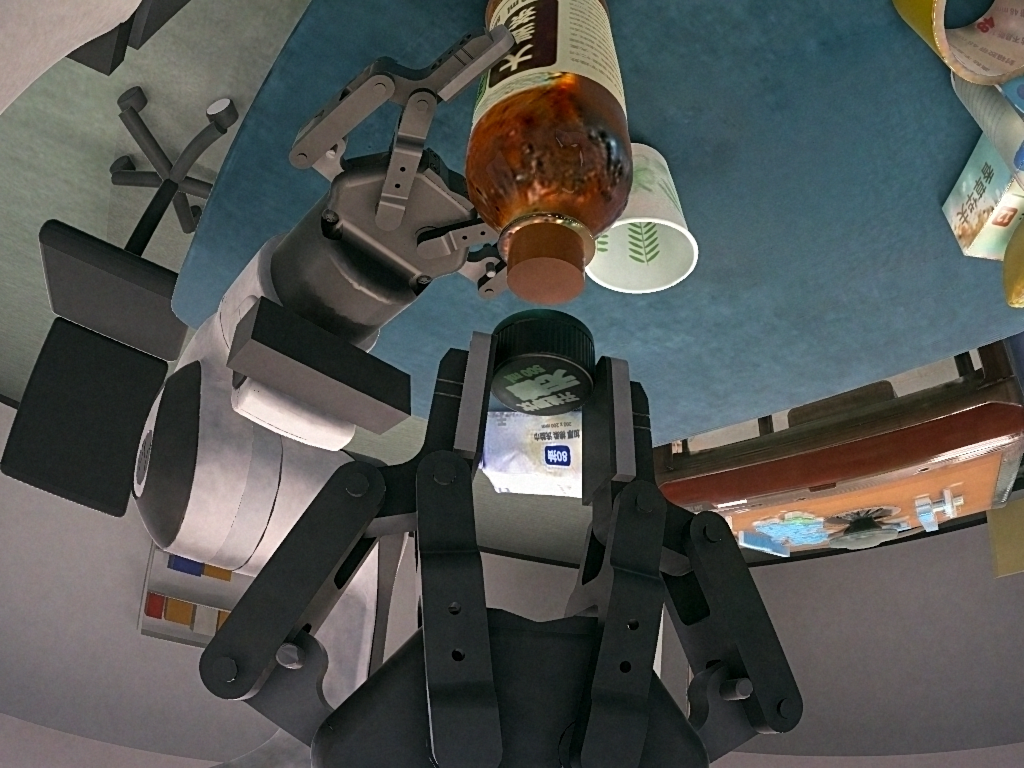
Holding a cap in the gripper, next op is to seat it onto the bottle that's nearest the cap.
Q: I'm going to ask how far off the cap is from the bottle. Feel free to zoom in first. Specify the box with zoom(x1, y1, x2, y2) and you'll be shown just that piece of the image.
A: zoom(430, 200, 650, 420)
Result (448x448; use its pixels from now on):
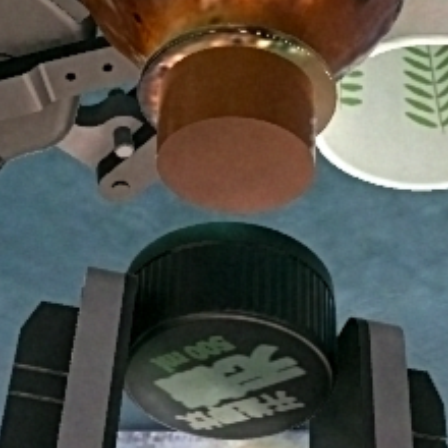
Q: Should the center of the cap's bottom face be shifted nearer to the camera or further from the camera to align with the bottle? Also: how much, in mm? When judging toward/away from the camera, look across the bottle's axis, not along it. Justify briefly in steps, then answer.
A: Leading end at (229, 294), bottle at (235, 168)
Gap along the axis ≈ 23.0 mm
Pushed straight on, it lands at (236, 168)
Its miss has a component of 0.2 px further from the camera
Scale that way ≈ 3.83 px/mm
Offset = 0.2 / 3.83 = 0.1 mm
Final answer: Nearer, 0.1 mm
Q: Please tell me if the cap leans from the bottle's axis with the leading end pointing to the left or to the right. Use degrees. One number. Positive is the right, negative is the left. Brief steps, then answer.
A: Leading end at (229, 294)
10 mm back along its center line: (226, 348)
If it were straight, that would be at (225, 355)
The difference has a component of 0.9 px to the right
At about 7.1 px/mm, that's 0.9 / 7.1 = 0.1 mm
Its back end leans asin(0.1 / 10) = 1° that way, so its leading end points to the left
Final answer: -1
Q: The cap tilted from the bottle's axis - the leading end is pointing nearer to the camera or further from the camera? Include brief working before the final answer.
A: If it were straight, the cap would be seen about 60° from end-on
It's seen about 49° from end-on
Its back end leans 60 - 49 = 11° nearer to the camera, so its leading end points further from the camera
Final answer: Further
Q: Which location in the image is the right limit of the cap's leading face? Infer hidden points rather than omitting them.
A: (333, 300)
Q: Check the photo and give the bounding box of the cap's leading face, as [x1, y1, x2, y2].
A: [123, 220, 334, 357]
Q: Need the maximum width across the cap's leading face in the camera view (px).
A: 210 px
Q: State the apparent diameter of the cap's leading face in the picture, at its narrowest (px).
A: 137 px
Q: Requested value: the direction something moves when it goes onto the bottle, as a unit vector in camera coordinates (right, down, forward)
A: [0.08, -0.90, 0.44]
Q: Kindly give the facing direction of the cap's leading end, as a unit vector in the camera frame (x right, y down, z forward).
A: [0.07, -0.80, 0.59]
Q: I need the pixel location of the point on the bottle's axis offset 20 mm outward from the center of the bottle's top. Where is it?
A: (228, 276)
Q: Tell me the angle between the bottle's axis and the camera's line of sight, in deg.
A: 53°
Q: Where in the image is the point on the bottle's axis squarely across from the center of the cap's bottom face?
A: (227, 294)
